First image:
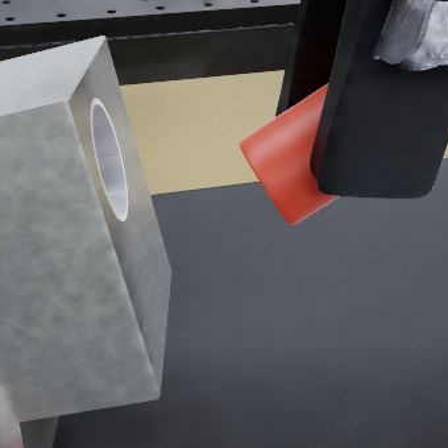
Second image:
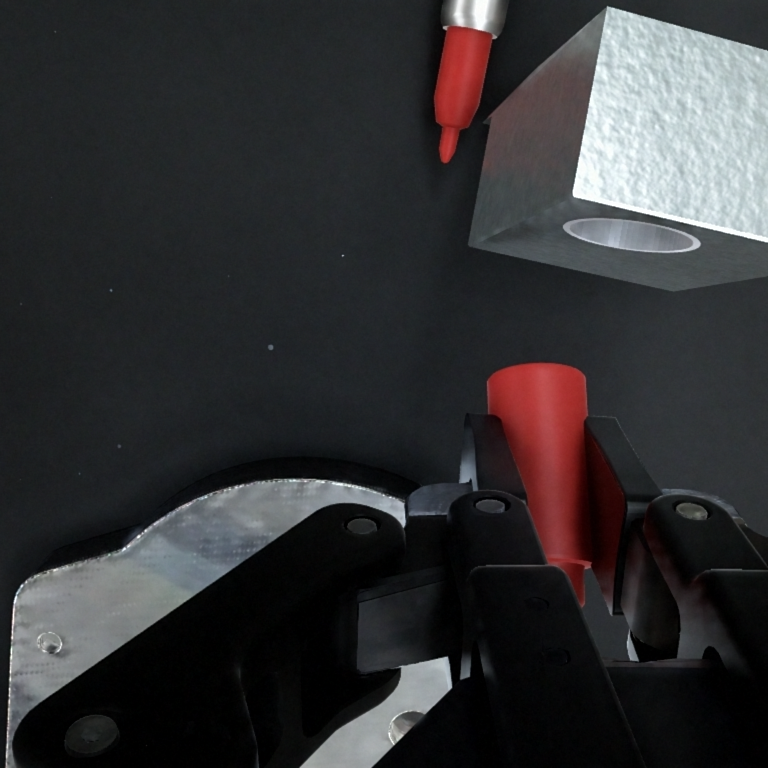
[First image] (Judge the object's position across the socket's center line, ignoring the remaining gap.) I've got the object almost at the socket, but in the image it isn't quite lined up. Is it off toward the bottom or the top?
bottom
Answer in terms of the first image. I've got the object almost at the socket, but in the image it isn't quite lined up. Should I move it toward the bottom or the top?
top
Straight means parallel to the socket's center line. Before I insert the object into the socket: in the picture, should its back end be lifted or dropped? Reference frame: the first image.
Dropped
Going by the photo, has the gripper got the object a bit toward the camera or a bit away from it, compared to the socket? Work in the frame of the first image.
A bit toward the camera, 7 mm.
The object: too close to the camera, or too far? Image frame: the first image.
Too close
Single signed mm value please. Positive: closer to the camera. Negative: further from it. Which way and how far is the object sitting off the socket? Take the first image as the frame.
7
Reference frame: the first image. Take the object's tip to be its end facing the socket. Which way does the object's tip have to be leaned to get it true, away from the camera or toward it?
Toward
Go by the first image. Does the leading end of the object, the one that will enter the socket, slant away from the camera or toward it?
away
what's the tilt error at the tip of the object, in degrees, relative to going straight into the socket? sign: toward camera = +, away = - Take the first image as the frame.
-2°
